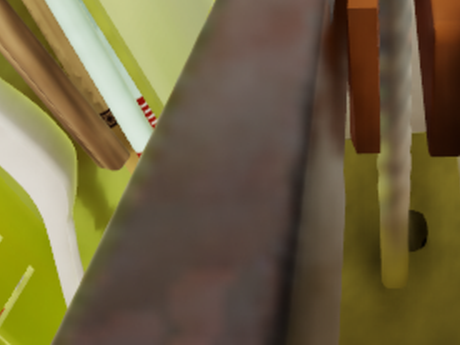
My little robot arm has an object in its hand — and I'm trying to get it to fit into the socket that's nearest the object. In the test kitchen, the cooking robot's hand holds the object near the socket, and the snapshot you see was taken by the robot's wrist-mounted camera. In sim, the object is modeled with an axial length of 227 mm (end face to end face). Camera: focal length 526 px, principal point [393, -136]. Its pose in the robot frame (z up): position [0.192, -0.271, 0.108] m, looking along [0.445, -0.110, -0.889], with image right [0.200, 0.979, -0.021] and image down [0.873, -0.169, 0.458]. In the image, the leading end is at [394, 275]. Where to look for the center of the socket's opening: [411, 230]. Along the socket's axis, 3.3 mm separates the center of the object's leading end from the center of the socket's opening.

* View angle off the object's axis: 27 degrees
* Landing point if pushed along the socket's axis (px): [398, 276]
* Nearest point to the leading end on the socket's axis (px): [408, 228]
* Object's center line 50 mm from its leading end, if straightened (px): [319, 240]
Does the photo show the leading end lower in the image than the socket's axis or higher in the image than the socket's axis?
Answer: Lower
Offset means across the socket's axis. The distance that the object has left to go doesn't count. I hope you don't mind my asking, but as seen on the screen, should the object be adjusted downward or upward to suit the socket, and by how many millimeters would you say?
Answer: Upward, 7.6 mm
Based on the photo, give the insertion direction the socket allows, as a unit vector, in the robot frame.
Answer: [0.94, 0.00, -0.35]
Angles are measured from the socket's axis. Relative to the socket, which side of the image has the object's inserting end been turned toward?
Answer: Left
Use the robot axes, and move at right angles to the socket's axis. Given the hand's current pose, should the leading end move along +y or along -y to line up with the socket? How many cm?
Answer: +y, 0.32 cm
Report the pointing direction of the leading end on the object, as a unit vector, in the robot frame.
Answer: [0.98, -0.20, 0.04]
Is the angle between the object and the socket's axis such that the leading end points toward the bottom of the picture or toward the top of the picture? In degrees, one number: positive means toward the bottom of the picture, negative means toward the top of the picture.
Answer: 23
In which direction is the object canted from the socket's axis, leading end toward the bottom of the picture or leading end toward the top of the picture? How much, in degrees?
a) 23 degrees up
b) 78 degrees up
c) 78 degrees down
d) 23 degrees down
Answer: d
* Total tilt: 25 degrees
